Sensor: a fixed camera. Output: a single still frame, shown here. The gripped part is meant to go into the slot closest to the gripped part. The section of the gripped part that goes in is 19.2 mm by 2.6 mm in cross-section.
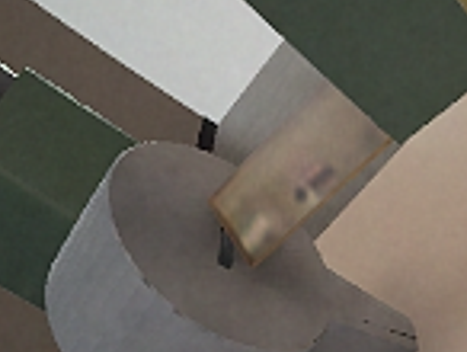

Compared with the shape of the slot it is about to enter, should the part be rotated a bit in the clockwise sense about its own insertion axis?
Yes
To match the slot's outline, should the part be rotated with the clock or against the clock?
with
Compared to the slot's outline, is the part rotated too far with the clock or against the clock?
against
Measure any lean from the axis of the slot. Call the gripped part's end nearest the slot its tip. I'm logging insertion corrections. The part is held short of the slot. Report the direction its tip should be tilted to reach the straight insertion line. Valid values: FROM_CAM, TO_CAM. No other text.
FROM_CAM
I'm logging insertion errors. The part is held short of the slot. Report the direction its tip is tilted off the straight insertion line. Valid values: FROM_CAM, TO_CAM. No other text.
TO_CAM
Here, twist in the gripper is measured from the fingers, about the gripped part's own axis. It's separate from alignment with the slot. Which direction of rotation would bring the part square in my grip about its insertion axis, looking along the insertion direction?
Clockwise
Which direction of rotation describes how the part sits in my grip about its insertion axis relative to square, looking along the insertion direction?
Counterclockwise
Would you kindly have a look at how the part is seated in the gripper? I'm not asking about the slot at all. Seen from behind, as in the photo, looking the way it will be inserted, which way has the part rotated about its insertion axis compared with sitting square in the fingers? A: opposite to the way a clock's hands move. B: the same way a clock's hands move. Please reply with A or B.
A
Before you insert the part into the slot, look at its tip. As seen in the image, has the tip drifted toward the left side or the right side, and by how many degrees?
The left side, 5 degrees
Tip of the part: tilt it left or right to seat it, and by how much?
Right by 5°
